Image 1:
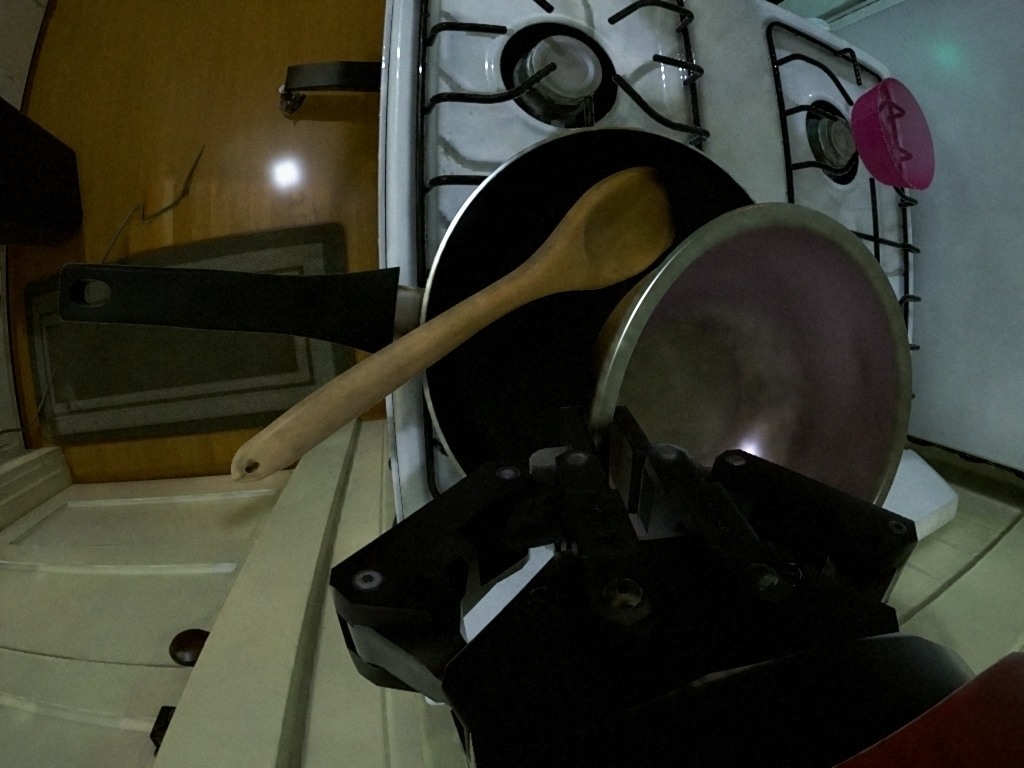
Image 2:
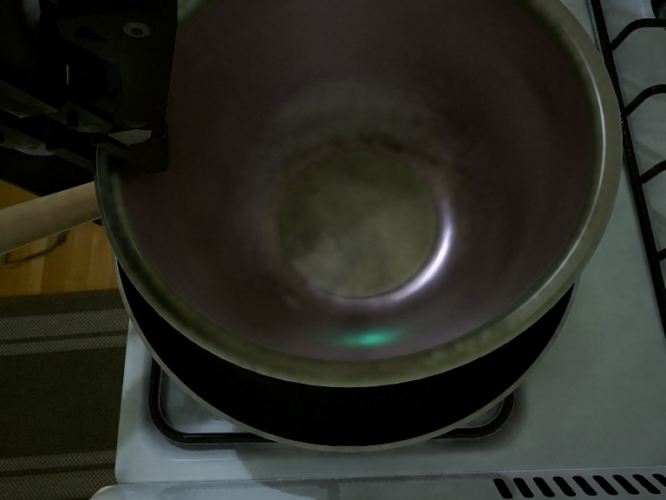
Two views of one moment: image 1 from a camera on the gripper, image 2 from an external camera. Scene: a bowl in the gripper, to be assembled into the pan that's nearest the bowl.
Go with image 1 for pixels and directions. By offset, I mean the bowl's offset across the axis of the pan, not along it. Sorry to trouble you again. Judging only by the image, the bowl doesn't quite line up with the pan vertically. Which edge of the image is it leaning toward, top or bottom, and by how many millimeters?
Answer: Bottom, 24.1 mm
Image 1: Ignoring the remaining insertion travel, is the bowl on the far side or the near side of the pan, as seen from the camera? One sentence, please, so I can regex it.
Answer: It is on the far side.
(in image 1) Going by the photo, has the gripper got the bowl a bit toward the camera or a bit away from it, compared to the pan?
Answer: A bit away from the camera, 9.7 mm.
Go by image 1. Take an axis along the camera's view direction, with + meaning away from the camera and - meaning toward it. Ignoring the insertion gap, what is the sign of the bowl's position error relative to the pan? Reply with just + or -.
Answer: +
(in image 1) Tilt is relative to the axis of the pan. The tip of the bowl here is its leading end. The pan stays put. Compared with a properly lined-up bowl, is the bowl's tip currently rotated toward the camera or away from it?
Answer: The tip is rotated 3.1° away from the camera.
